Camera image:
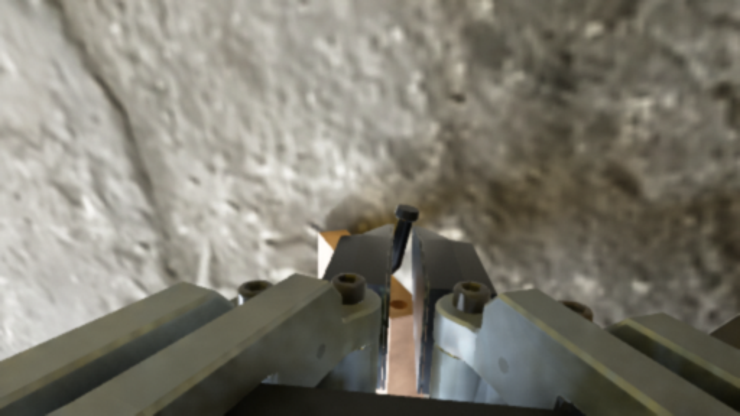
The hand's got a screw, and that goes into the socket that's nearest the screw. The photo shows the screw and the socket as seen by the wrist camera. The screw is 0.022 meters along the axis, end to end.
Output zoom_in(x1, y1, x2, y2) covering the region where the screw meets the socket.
zoom_in(310, 180, 470, 340)
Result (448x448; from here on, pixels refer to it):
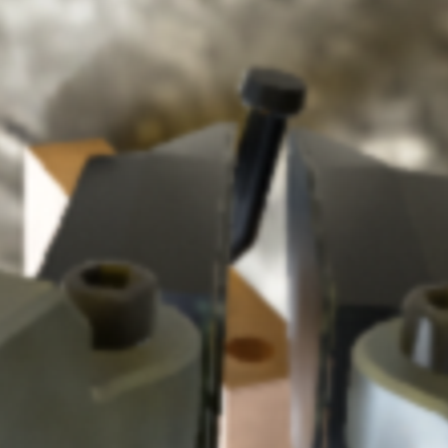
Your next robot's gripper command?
Tilt the screw's back end 11 degrees left, pivoting on its leading end. Shift the screw 2.6 mm right and 10.2 mm toward the camera. Then slide it straight in.
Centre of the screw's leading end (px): (229, 263)
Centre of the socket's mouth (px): (249, 349)
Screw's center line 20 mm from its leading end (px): (272, 96)
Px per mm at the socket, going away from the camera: 4.8
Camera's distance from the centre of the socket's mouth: 12.8 cm
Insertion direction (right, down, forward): [-0.03, 0.96, 0.28]
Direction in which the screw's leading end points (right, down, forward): [-0.21, 0.93, 0.30]
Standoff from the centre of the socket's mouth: 4.9 mm
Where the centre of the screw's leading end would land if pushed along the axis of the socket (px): (228, 302)
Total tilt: 11 degrees
